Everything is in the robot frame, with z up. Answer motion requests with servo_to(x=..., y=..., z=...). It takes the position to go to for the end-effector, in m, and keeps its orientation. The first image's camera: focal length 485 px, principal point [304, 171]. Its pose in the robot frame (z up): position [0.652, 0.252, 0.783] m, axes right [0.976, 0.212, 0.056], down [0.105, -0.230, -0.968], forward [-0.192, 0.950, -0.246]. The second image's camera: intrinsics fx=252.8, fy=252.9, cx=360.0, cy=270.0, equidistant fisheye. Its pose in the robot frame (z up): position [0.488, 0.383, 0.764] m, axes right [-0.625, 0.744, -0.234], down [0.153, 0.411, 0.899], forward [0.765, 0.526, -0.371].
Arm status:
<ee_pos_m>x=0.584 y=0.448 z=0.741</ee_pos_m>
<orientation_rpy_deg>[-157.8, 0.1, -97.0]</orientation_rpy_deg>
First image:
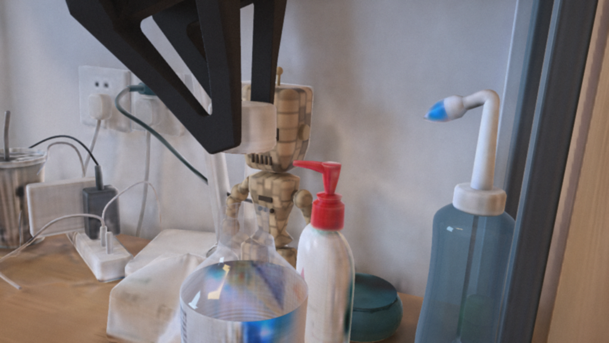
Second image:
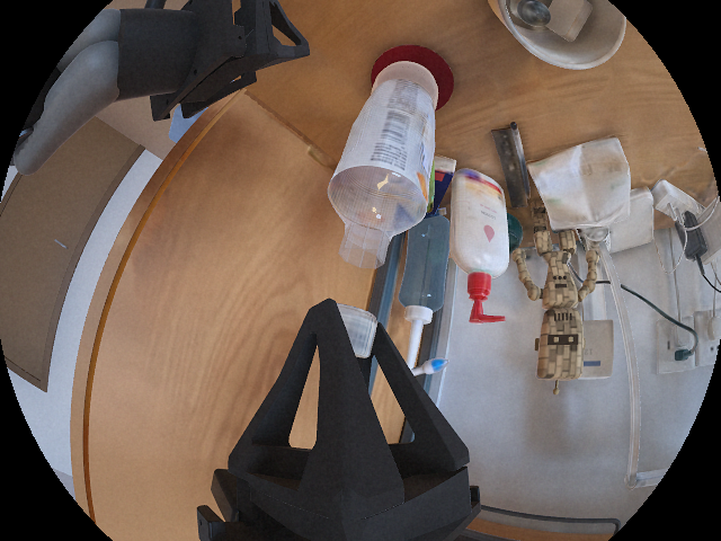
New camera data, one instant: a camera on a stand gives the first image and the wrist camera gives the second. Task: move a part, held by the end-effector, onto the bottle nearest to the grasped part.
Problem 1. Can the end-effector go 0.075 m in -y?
servo_to(x=0.584, y=0.373, z=0.741)
